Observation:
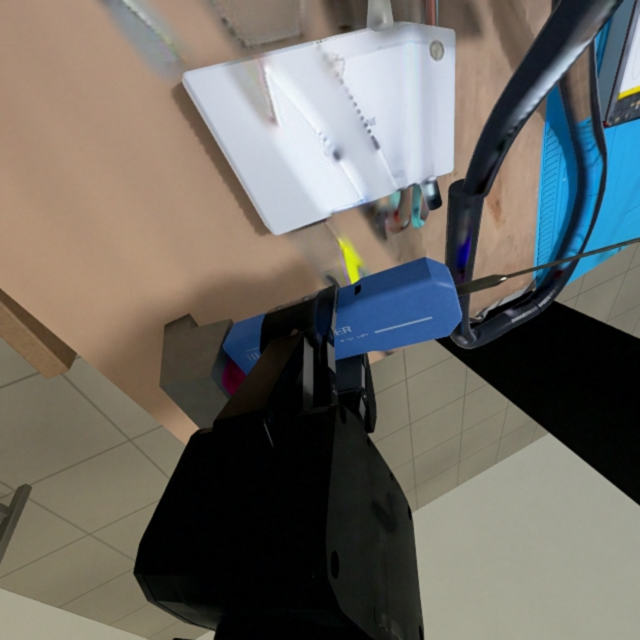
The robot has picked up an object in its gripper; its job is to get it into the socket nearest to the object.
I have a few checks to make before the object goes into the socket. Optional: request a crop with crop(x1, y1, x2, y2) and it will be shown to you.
crop(170, 210, 430, 470)
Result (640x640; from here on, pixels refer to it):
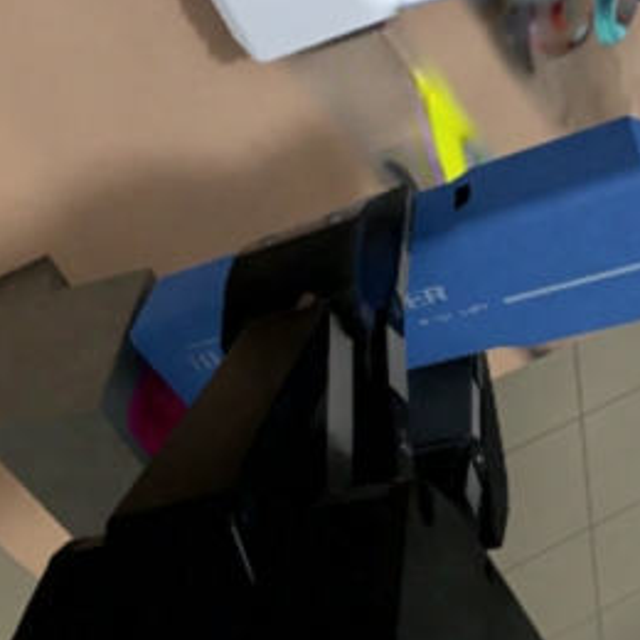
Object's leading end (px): (175, 349)
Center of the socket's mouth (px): (176, 428)
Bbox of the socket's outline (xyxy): [131, 346, 213, 509]
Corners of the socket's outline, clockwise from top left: (157, 346), (213, 431), (195, 509), (131, 423)
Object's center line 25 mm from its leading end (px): (251, 327)
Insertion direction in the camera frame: [-0.96, 0.22, 0.19]
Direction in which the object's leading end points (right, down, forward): [-0.90, 0.26, 0.36]
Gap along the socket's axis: 5 mm
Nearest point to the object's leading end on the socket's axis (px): (192, 425)
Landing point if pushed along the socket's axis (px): (159, 353)
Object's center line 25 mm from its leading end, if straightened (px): (260, 330)
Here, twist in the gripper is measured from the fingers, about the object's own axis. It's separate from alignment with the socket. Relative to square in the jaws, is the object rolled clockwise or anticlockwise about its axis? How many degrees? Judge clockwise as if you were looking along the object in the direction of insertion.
0.1° clockwise
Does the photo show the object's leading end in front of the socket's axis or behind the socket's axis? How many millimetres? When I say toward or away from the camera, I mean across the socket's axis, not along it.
2 mm in front
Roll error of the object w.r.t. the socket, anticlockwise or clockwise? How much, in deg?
1.1° clockwise
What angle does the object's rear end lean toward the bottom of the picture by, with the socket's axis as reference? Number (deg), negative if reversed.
-2.1
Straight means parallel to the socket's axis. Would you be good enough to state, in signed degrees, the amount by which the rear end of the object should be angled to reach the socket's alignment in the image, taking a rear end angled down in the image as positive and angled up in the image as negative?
+2.1°
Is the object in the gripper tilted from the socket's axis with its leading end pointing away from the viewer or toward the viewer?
Away
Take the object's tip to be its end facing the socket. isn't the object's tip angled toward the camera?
no
